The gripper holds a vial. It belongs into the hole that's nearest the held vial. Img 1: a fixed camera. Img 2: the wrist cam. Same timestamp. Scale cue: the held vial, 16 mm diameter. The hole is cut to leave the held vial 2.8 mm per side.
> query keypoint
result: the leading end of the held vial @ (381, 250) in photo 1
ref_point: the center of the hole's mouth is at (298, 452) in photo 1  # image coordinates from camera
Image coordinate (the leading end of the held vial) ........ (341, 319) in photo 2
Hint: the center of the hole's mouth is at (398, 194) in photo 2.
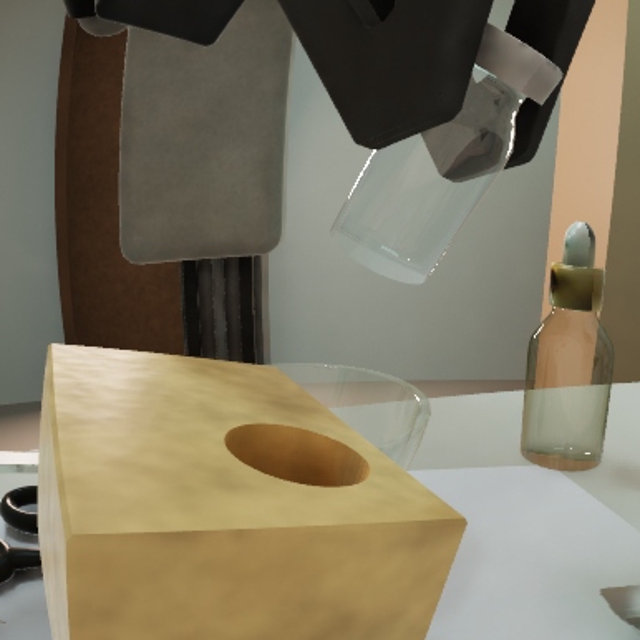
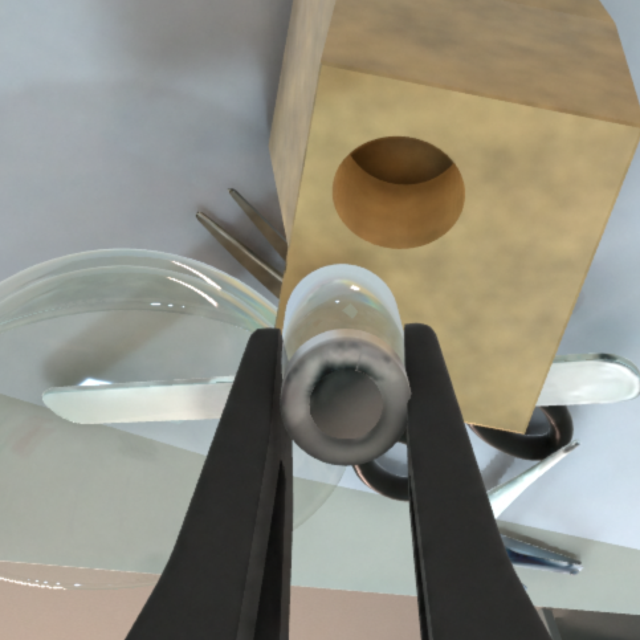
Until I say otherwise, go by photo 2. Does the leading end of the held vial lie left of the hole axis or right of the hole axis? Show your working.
Leading end at (341, 319), hole at (398, 194)
Gap along the axis ≈ 30.0 mm
Pushed straight in, it lands at (358, 204)
Its miss has a component of 38.0 px left
Scale that way ≈ 6.13 px/mm
Offset = 38.0 / 6.13 = 6.2 mm
=> left
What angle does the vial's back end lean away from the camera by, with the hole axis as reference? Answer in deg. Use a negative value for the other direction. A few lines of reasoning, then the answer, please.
If it were straight, the vial would be seen about 39° from end-on
It's seen about 16° from end-on
Its back end leans 39 - 16 = 23° closer to the camera, so its leading end points farther from the camera
=> -23
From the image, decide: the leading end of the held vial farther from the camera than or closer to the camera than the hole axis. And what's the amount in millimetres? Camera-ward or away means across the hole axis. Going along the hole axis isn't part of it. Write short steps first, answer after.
Photo 2: leading end at (341, 319), hole at (398, 194)
Photo 1: leading end at (381, 250), hole at (298, 452)
Let g be the gap along the axis, d the offset away from photo 2's camera, and s the offset to the right in photo 2
s ≈ -6.2 mm
In photo 2 it looks 18.2 mm out along the axis: 0.53 g + 0.84 d + 0.03 s = 18.2
In photo 1 it looks 30.2 mm out along the axis: 0.94 g + 0.29 d - 0.2 s = 30.2
Solving: g = 29.9 mm, d = 3.0 mm
=> 3.0 mm farther
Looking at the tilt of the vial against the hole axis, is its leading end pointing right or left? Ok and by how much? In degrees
4° left
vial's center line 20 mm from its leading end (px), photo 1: (455, 131)
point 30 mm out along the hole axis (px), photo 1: (357, 243)
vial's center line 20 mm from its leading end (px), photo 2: (343, 364)
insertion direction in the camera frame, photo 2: [0.09, -0.58, 0.81]
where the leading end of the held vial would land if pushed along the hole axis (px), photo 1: (323, 444)
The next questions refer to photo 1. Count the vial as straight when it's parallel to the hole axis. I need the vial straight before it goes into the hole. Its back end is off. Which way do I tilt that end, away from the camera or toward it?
Away from the camera.
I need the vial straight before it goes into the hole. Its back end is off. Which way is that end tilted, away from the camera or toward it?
Toward the camera.
